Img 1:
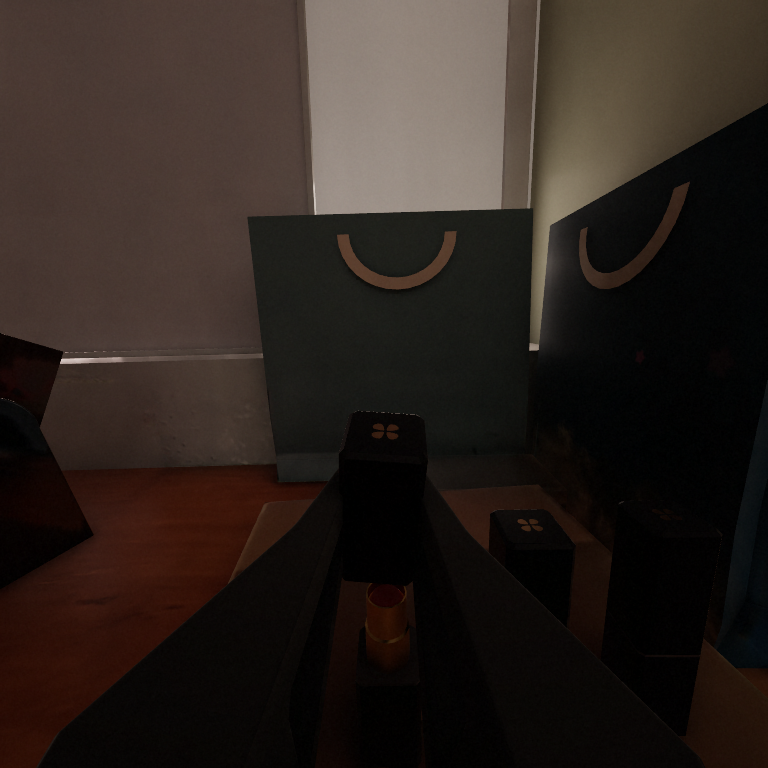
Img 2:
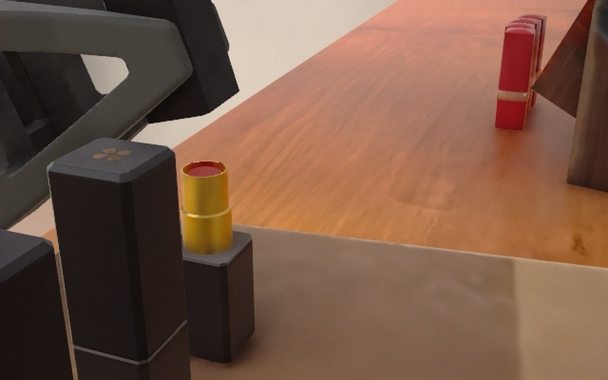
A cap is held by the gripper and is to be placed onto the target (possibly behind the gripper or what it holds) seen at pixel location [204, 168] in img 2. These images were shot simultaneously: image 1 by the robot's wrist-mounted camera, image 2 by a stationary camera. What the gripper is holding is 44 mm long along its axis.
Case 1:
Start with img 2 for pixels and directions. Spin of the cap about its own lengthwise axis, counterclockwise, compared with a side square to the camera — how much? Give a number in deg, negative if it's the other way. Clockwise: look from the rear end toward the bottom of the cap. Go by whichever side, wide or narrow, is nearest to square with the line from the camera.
-36
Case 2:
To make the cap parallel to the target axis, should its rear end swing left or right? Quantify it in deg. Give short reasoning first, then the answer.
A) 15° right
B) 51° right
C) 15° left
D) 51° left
Bottom at (194, 106)
20 mm back along its center line: (170, 36)
If it were straight, that would be at (189, 34)
The difference has a component of 19.9 px left
At about 3.8 px/mm, that's 19.9 / 3.8 = 5.2 mm
Its rear end leans asin(5.2 / 20) = 15° that way, so its bottom points right
Answer: A
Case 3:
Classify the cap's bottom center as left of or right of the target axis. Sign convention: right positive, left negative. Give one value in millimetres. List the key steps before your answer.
Bottom at (194, 106), target at (204, 168)
Gap along the axis ≈ 17.3 mm
Pushed straight on, it lands at (197, 165)
Its miss has a component of 6.5 px left
Scale that way ≈ 3.55 px/mm
Offset = 6.5 / 3.55 = 1.8 mm
Answer: -1.8
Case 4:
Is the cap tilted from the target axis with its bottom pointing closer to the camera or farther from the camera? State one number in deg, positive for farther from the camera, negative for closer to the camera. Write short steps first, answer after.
If it were straight, the cap would be seen about 74° from end-on
It's seen about 78° from end-on
Its rear end leans 78 - 74 = 4° farther from the camera, so its bottom points closer to the camera
Answer: -4
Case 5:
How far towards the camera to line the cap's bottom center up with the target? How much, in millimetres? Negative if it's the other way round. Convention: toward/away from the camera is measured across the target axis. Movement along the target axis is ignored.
3.2
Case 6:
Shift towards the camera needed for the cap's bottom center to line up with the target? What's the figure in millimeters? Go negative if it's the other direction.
3.2
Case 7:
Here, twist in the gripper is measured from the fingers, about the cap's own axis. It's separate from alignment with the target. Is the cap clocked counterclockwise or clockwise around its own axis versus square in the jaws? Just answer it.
Clockwise
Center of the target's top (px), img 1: (386, 591)
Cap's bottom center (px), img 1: (378, 551)
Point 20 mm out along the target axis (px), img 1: (384, 536)
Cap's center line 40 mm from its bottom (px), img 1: (384, 443)
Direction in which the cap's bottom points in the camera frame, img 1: [-0.05, 0.89, 0.44]
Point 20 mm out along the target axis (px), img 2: (200, 100)
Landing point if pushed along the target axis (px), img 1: (380, 599)
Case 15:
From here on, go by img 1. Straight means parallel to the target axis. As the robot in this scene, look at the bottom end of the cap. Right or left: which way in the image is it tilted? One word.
left
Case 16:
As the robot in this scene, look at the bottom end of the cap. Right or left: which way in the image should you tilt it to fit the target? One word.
right
